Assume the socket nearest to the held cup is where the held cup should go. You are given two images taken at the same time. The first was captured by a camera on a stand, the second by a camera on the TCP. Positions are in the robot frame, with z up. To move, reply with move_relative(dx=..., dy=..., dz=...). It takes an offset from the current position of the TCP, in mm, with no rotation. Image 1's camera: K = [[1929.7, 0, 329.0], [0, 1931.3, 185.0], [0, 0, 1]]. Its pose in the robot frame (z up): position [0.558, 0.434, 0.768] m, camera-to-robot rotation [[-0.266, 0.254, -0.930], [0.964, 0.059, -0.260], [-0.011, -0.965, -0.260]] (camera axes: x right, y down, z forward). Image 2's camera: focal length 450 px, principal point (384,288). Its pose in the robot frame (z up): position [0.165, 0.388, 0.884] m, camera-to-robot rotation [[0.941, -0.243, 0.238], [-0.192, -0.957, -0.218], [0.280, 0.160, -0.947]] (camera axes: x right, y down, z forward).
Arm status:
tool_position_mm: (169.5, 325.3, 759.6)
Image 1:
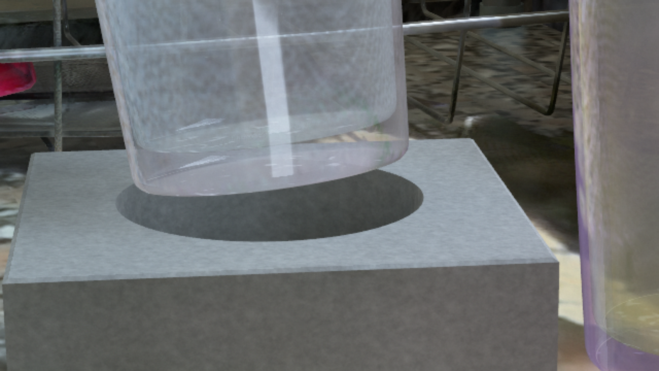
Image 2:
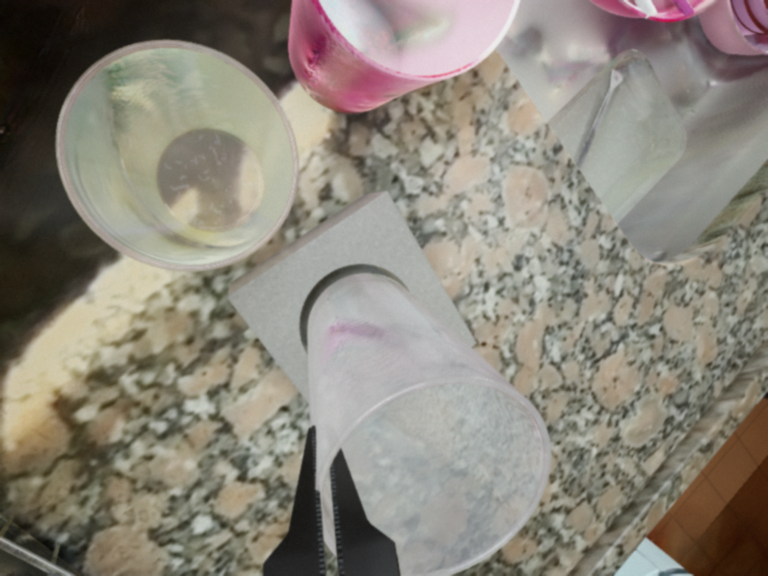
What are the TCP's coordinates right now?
(169.5, 325.3, 759.6)
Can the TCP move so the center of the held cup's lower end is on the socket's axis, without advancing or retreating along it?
move_relative(dx=-0.4, dy=-0.8, dz=0.0)
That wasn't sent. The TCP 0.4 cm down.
move_relative(dx=0.0, dy=0.0, dz=-4.0)
